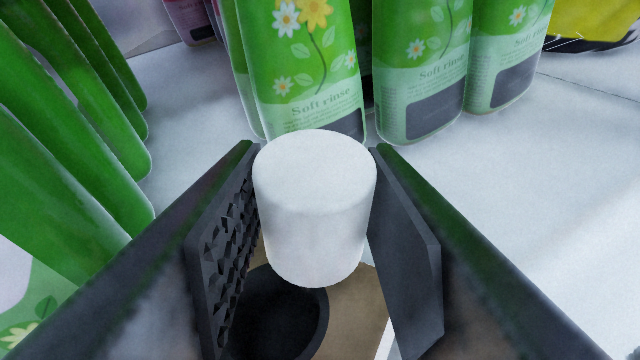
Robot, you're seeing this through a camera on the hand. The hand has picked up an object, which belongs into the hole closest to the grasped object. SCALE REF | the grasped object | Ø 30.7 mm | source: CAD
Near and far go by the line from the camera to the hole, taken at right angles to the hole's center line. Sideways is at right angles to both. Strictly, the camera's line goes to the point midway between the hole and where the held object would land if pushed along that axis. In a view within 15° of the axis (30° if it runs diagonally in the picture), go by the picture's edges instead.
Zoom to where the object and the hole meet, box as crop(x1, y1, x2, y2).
crop(200, 70, 490, 360)
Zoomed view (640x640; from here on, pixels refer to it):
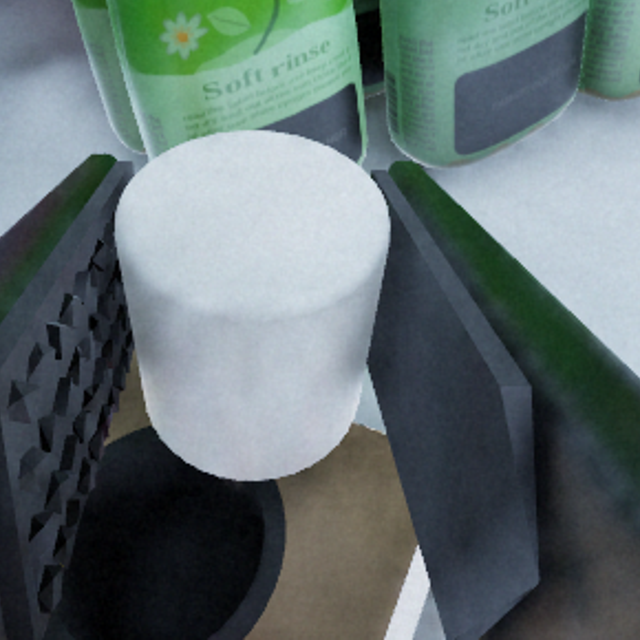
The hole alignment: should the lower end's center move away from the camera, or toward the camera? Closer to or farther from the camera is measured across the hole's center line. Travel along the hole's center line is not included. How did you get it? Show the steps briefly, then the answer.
Lower end at (252, 382), hole at (156, 537)
Gap along the axis ≈ 15.9 mm
Pushed straight in, it lands at (270, 439)
Its miss has a component of 31.2 px away from the camera
Scale that way ≈ 5.87 px/mm
Offset = 31.2 / 5.87 = 5.3 mm
Answer: toward
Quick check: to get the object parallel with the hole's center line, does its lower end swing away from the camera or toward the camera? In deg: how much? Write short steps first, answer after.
Lower end at (252, 382)
30 mm back along its center line: (252, 231)
If it were straight, that would be at (204, 229)
The difference has a component of 18.6 px toward the camera
At about 5.96 px/mm, that's 18.6 / 5.96 = 3.1 mm
Its top leans asin(3.1 / 30) = 6° that way, so its lower end points away from the camera
Answer: 6 degrees toward
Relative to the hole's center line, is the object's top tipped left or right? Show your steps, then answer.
Lower end at (252, 382)
30 mm back along its center line: (252, 231)
If it were straight, that would be at (204, 229)
The difference has a component of 40.2 px right
At about 8.73 px/mm, that's 40.2 / 8.73 = 4.6 mm
Its top leans asin(4.6 / 30) = 9° that way, so its lower end points left
Answer: right
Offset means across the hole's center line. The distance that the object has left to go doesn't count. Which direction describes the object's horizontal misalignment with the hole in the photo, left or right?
Right
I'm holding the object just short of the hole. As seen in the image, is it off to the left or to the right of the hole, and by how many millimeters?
To the right, 21.8 mm
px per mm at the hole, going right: 7.1
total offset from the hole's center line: 22.4 mm
